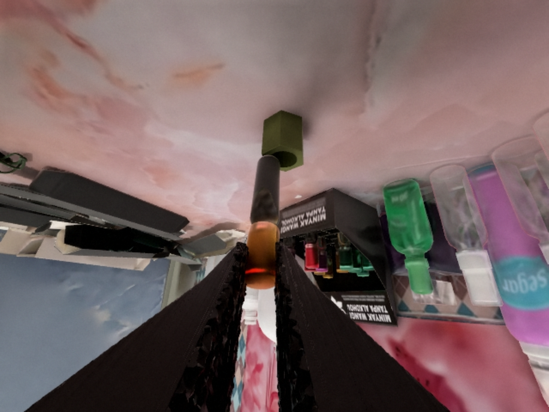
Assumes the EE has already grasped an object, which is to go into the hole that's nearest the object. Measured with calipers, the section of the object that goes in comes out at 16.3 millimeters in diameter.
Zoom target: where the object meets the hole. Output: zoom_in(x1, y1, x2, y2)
zoom_in(200, 140, 320, 260)
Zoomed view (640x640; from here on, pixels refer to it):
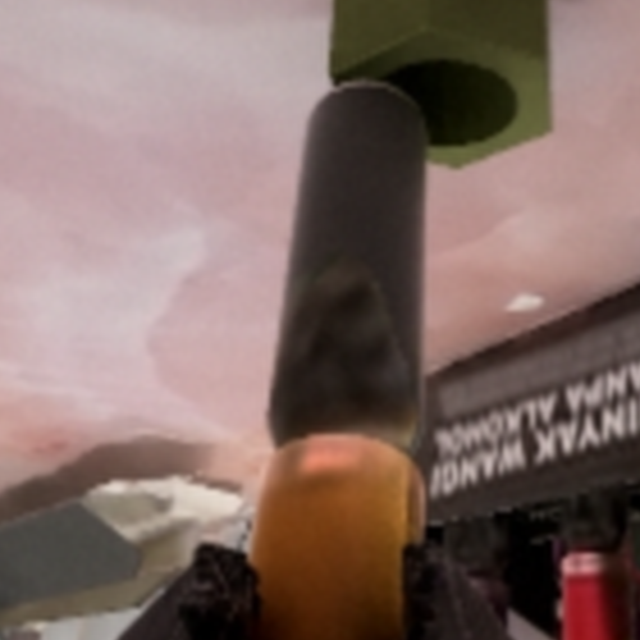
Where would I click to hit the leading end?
[366, 129]
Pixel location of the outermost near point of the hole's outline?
[447, 59]
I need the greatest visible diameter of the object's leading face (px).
120
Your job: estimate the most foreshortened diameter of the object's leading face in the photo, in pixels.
98
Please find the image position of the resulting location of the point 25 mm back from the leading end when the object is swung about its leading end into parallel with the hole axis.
[356, 298]
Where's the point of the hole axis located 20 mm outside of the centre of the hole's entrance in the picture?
[439, 235]
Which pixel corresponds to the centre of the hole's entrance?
[443, 106]
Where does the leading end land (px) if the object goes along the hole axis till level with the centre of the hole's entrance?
[368, 99]
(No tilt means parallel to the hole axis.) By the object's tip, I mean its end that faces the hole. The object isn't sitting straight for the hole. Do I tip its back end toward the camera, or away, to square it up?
Away
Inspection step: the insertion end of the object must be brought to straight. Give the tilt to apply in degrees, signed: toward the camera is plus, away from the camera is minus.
20°
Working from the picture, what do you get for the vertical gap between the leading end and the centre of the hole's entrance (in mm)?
4.8
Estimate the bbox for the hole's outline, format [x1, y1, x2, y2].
[368, 59, 518, 147]
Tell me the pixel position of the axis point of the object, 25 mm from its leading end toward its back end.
[356, 255]
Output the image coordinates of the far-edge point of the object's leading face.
[365, 178]
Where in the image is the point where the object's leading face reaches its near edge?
[367, 78]
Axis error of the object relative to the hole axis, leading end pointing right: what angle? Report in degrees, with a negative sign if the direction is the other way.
0
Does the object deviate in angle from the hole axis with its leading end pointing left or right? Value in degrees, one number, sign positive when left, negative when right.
0
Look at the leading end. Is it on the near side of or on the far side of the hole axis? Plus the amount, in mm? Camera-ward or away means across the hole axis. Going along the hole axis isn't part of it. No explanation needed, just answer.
0.7 mm to the near side
